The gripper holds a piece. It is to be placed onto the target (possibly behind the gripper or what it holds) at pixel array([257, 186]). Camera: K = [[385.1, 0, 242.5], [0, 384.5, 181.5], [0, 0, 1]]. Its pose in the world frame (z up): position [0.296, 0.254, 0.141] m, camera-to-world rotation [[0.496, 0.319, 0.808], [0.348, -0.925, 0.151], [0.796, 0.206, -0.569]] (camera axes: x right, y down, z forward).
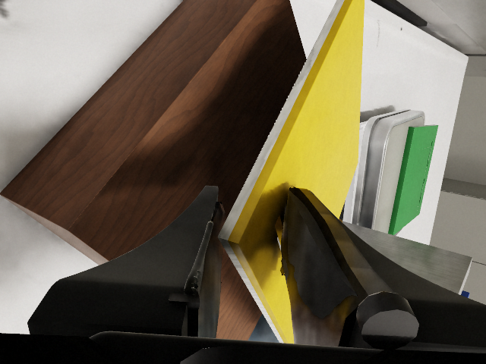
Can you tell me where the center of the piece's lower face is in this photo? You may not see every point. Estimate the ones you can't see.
[311, 181]
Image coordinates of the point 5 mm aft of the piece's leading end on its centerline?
[323, 184]
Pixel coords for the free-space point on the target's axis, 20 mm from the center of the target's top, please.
[295, 196]
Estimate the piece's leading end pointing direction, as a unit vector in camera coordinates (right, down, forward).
[-0.89, -0.22, 0.40]
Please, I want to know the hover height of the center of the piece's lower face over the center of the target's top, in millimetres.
23 mm
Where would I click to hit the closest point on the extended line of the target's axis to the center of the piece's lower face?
[302, 198]
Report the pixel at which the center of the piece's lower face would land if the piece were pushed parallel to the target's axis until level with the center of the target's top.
[268, 171]
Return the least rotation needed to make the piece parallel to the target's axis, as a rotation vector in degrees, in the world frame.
[3, -11, 0]
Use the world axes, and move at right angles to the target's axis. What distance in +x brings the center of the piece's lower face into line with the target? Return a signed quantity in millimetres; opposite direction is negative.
-4
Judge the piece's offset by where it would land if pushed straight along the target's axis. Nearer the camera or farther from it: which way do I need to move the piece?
Nearer the camera.
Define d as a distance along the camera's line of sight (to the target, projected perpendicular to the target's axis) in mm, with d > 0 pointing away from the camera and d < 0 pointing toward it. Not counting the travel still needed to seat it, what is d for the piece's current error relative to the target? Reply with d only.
6
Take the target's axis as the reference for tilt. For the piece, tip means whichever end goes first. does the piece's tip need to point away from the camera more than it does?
yes
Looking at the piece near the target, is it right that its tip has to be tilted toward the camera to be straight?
No
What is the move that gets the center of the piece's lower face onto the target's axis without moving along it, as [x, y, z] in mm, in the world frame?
[-3.9, -8.9, 0.0]
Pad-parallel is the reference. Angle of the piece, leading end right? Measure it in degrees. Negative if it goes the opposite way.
-64
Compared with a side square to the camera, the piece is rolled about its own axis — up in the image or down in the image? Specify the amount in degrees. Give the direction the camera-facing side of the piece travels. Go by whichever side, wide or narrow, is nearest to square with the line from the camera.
Up, 32°
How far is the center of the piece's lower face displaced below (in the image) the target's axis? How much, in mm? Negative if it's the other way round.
-8
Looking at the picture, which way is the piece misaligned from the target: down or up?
Up
